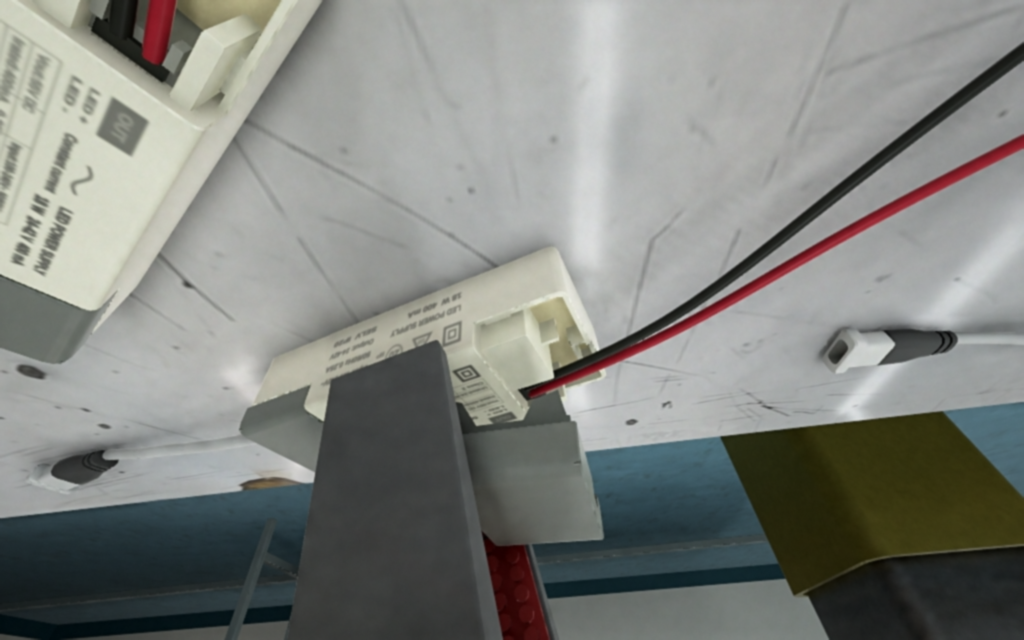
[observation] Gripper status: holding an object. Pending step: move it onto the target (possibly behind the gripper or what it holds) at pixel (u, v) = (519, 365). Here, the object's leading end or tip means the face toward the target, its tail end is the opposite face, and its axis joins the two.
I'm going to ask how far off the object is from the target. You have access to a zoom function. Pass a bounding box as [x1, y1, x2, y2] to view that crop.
[420, 260, 690, 530]
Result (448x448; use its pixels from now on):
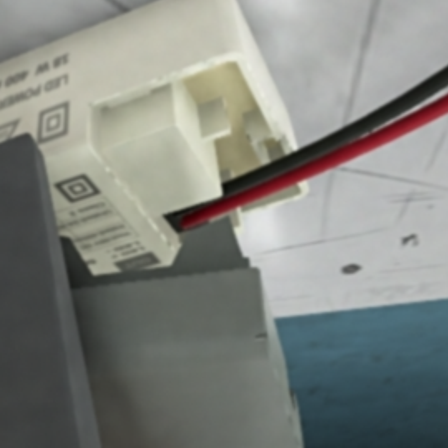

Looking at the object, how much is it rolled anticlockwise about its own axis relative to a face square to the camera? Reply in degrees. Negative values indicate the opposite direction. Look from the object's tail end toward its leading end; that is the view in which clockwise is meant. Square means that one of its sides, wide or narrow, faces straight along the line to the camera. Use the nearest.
+13

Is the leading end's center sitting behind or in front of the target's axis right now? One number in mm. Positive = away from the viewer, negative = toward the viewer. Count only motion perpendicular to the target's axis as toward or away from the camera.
+0.6

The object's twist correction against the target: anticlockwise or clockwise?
The twist correction is anticlockwise.

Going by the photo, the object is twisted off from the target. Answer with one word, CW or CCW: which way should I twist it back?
CCW

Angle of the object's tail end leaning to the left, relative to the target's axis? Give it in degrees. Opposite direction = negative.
+4

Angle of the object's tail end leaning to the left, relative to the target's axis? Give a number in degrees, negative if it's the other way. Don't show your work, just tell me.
+4

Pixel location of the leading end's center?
(173, 294)

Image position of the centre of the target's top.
(164, 174)

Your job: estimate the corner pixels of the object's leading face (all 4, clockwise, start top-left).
(52, 234), (230, 210), (269, 342), (132, 356)

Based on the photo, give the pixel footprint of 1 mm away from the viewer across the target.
3.9

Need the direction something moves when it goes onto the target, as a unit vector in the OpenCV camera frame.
[-0.06, -0.71, 0.70]

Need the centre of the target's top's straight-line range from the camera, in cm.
10.6 cm

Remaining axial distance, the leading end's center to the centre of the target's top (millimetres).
20.4 mm

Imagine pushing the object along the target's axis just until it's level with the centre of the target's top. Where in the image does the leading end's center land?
(163, 176)

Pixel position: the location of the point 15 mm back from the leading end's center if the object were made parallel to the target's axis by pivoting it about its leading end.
(183, 408)
